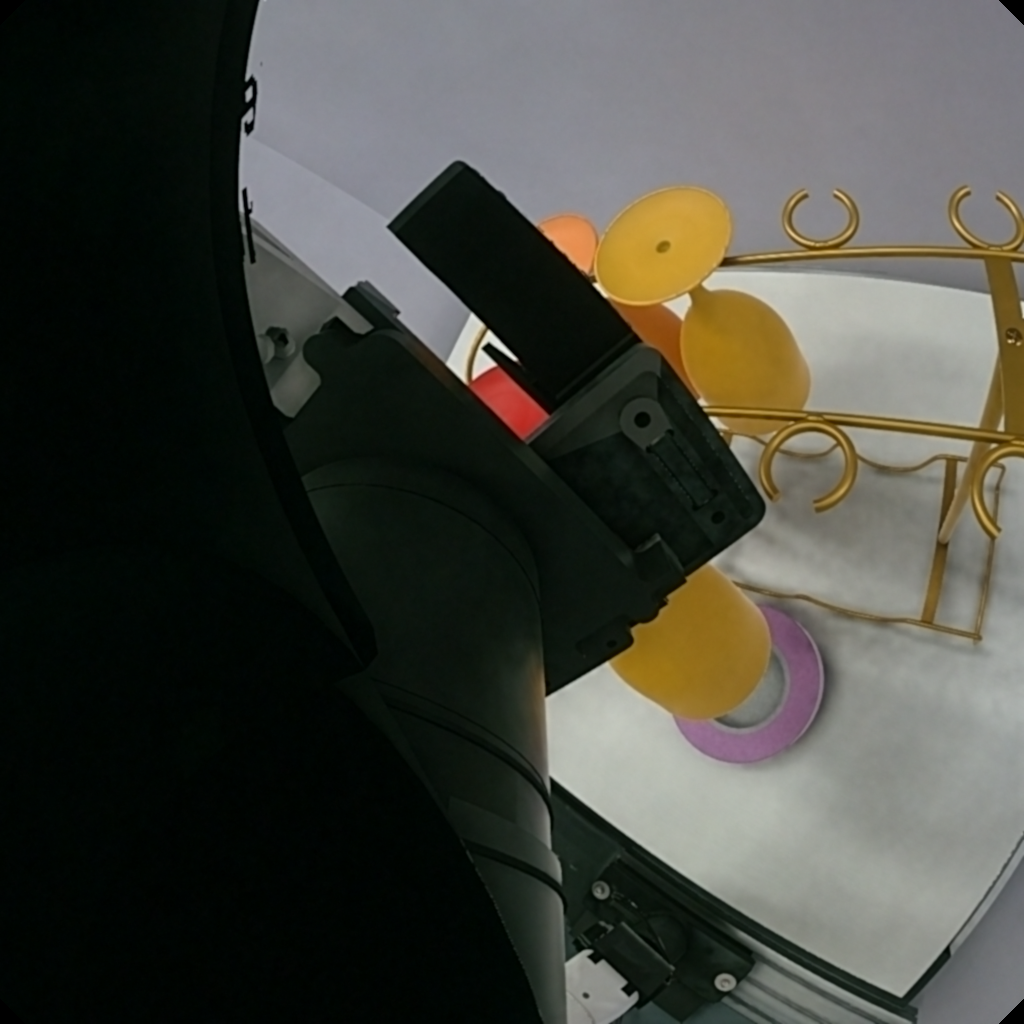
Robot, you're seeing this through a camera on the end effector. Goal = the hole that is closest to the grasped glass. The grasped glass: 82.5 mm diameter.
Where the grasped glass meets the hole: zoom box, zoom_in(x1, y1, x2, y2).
zoom_in(590, 480, 910, 800)
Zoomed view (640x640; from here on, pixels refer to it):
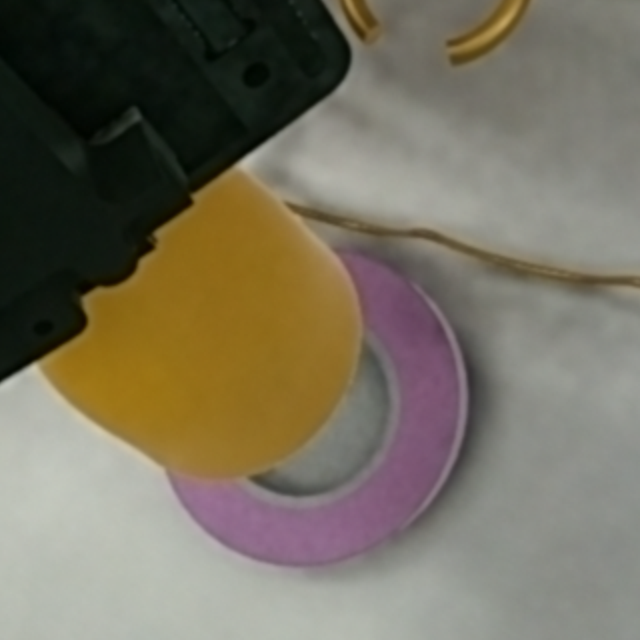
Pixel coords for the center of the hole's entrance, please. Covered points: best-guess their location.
(301, 407)
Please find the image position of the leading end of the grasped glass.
(232, 347)
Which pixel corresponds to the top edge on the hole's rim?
(293, 318)
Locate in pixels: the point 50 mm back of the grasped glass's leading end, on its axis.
(157, 286)
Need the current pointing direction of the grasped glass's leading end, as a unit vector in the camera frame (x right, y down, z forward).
[0.68, 0.53, 0.51]
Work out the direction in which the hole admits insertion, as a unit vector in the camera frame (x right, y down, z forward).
[0.66, 0.30, 0.69]
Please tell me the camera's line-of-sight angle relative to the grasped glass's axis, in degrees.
31 degrees
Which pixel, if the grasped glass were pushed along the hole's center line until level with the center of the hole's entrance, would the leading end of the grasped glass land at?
(348, 366)
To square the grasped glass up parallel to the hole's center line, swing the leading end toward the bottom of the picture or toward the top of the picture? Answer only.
Up
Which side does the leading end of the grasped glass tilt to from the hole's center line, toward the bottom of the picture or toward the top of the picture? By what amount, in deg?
Down, 16 degrees
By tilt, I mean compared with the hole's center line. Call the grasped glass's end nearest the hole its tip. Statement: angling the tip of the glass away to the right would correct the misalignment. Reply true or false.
false
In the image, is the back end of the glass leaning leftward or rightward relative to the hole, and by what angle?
Leftward, 4°
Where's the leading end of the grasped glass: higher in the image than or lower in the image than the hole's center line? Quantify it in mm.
Higher, 15.2 mm
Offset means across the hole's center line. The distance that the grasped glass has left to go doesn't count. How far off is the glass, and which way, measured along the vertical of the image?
15.2 mm toward the top
